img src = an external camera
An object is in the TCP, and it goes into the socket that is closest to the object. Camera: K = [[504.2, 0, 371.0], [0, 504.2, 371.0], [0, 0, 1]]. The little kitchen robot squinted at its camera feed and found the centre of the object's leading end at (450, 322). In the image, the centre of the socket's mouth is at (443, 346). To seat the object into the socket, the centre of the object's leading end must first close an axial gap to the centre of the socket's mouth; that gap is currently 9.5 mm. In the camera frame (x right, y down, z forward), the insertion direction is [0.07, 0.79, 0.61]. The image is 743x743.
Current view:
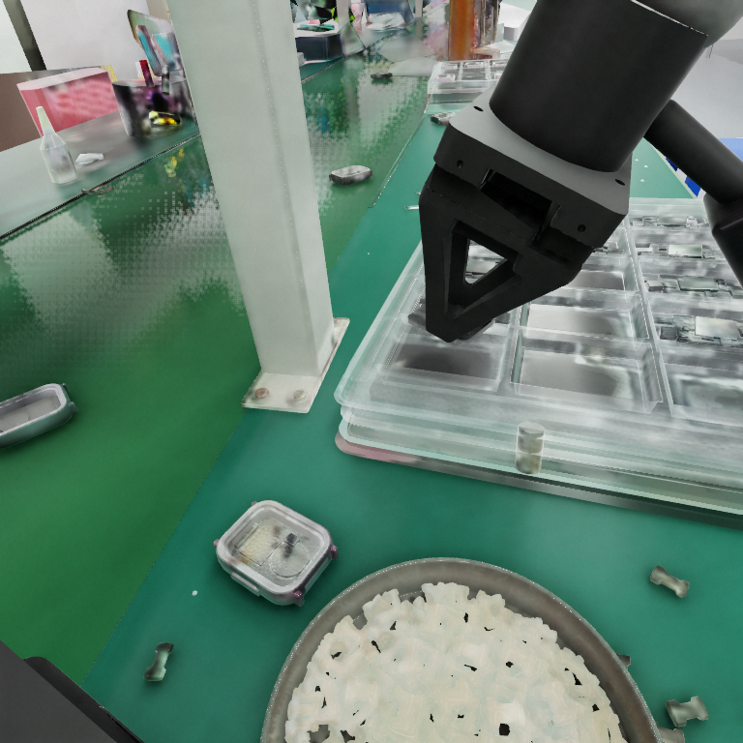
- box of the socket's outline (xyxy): [373, 317, 510, 380]
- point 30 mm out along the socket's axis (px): (445, 295)
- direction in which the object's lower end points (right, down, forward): [0.05, 0.79, 0.61]
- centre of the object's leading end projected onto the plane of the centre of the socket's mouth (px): (450, 337)

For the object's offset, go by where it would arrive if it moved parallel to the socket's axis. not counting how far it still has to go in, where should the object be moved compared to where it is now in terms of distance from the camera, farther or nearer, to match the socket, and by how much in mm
nearer, 8.4 mm

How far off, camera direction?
8.4 mm too far from the camera.

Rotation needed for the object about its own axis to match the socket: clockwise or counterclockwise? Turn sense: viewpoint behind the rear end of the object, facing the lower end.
counterclockwise

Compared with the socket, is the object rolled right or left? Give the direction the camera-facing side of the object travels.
left
